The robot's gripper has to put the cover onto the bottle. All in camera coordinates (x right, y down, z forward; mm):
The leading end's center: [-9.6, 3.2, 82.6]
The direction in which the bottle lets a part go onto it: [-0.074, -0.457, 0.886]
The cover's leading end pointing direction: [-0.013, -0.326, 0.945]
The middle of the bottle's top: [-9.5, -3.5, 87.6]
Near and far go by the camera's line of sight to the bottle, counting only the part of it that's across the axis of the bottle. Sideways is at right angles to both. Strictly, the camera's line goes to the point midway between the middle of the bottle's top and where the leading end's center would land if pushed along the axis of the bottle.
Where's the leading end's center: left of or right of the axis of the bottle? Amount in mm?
0 mm

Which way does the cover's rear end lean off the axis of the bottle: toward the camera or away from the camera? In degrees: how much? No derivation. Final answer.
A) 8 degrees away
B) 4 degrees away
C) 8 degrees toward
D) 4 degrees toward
C

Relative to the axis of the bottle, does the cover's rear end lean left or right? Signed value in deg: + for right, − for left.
-4

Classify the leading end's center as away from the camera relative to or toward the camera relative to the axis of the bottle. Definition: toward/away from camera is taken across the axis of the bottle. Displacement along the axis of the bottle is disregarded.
Away
